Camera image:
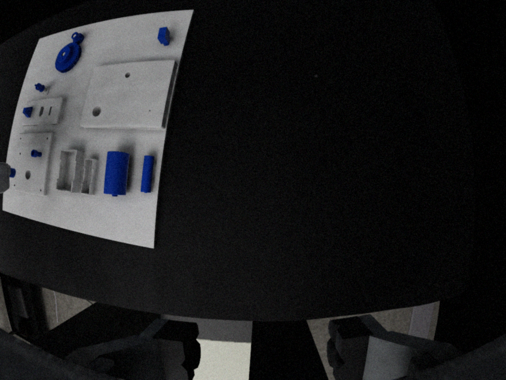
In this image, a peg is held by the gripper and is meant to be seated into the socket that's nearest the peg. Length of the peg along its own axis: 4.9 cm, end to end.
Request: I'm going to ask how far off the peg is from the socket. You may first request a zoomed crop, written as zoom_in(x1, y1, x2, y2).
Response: zoom_in(0, 140, 100, 240)
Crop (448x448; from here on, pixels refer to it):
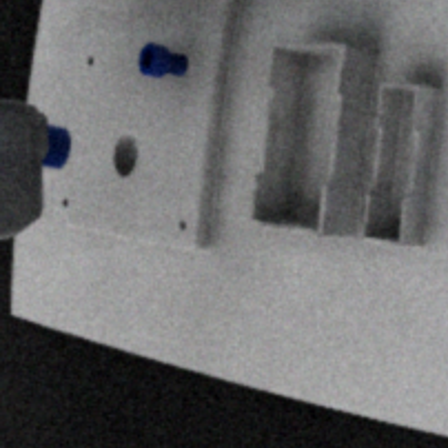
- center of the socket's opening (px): (125, 155)
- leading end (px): (61, 148)
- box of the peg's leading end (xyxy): [51, 127, 71, 169]
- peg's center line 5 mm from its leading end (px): (51, 146)
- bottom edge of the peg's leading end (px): (58, 169)
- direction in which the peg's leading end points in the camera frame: [0.04, 0.10, 0.99]
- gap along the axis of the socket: 35.8 mm
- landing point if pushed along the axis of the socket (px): (124, 155)
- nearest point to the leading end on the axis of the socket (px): (61, 148)
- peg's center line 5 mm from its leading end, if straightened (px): (51, 147)
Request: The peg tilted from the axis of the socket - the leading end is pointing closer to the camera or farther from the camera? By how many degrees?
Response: 1.0 deg closer
